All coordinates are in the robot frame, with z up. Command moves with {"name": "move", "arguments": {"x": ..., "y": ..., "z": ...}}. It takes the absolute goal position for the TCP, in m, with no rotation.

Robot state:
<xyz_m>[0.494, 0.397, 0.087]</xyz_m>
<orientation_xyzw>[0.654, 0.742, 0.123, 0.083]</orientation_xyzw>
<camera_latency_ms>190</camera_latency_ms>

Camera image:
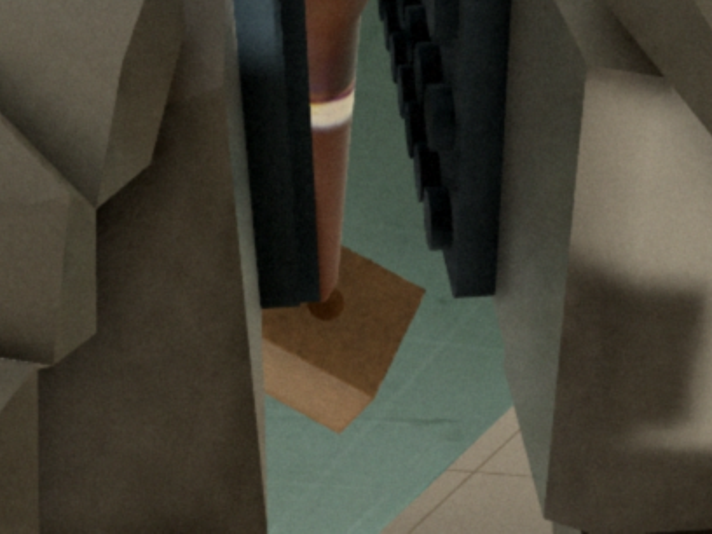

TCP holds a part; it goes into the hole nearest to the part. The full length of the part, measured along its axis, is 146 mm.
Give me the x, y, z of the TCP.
[0.494, 0.397, 0.087]

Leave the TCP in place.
{"name": "move", "arguments": {"x": 0.494, "y": 0.397, "z": 0.087}}

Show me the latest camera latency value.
190 ms
